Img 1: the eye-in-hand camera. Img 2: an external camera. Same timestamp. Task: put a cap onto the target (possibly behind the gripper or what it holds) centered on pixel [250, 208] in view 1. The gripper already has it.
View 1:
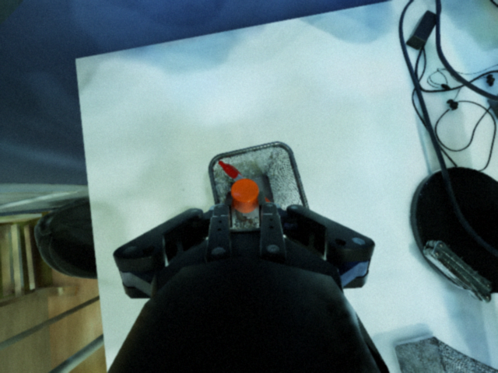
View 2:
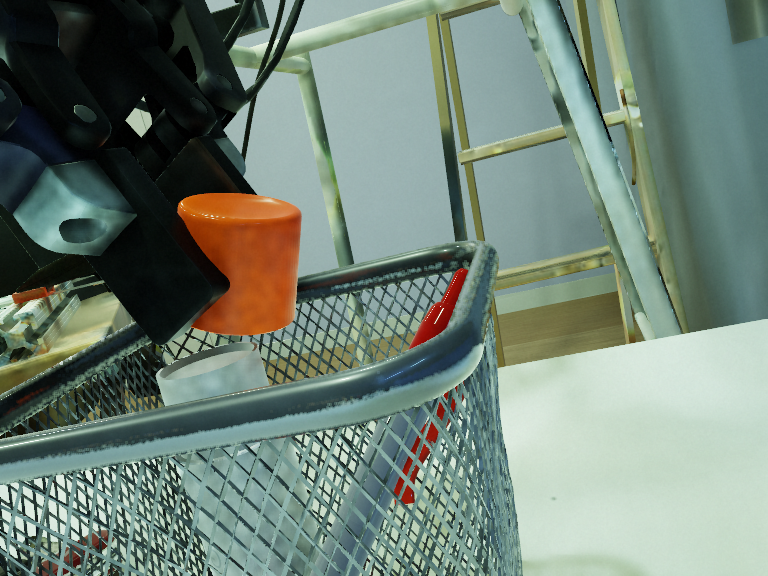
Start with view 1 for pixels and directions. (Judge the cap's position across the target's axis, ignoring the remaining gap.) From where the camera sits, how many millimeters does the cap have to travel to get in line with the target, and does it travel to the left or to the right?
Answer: 6.0 mm, to the right
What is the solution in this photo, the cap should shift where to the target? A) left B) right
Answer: B
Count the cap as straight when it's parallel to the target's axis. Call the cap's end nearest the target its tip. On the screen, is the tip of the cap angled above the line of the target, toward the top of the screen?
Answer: No
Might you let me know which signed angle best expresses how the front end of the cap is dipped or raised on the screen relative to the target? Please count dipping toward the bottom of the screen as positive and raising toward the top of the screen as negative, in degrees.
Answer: +22°
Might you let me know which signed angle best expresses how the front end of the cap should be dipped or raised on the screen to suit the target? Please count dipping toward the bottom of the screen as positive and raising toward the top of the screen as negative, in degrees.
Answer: -22°
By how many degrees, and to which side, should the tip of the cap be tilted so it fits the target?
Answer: 2° to the left
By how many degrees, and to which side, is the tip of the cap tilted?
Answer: 2° to the right
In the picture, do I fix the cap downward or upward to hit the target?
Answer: Fix it downward in the picture.
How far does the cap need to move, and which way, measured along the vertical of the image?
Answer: 6.8 mm toward the bottom
